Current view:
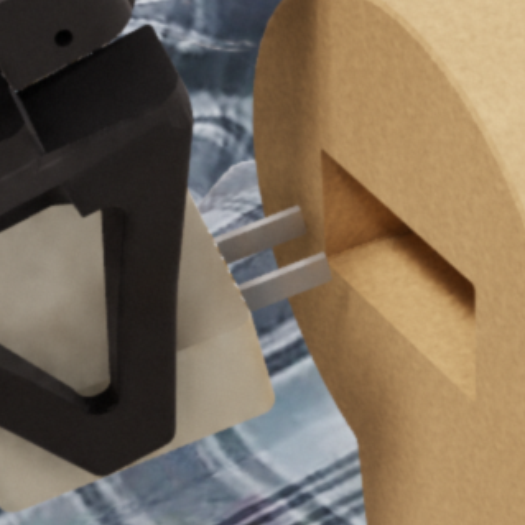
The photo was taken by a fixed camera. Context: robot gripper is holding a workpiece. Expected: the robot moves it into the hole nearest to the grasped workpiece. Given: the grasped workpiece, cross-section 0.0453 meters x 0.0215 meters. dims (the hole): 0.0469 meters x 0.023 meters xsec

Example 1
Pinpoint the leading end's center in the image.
(315, 242)

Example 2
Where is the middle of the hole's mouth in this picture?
(396, 273)

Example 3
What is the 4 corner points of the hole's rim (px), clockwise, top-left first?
(320, 147), (475, 285), (475, 403), (326, 261)

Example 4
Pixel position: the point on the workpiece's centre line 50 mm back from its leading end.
(37, 351)

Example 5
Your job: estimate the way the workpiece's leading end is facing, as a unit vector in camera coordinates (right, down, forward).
[0.92, -0.37, 0.11]

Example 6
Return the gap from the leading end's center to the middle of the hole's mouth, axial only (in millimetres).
2.5 mm

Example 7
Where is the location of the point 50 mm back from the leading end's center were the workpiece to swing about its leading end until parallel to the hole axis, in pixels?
(47, 340)

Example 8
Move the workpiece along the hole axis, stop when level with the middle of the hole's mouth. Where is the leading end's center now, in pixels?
(328, 237)

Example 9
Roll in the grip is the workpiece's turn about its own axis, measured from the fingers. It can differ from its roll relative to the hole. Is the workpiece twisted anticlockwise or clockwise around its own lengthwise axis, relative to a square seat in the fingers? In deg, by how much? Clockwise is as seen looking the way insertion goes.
clockwise, 6.6°

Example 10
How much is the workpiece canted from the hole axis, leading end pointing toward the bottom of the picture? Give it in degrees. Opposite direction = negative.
-1.1

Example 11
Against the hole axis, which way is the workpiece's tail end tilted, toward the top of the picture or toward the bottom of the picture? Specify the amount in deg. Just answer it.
down, 1.1°

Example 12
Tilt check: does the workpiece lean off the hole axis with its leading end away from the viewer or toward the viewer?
toward

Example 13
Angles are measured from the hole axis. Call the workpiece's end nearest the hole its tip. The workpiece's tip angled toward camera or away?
toward

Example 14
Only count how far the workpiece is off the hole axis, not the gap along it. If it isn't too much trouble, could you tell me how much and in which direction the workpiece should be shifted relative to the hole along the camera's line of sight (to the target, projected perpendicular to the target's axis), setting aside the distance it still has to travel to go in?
21.1 mm toward the camera

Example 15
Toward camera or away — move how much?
21.1 mm toward the camera.

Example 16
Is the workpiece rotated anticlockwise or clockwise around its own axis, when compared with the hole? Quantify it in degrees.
clockwise, 5.7°
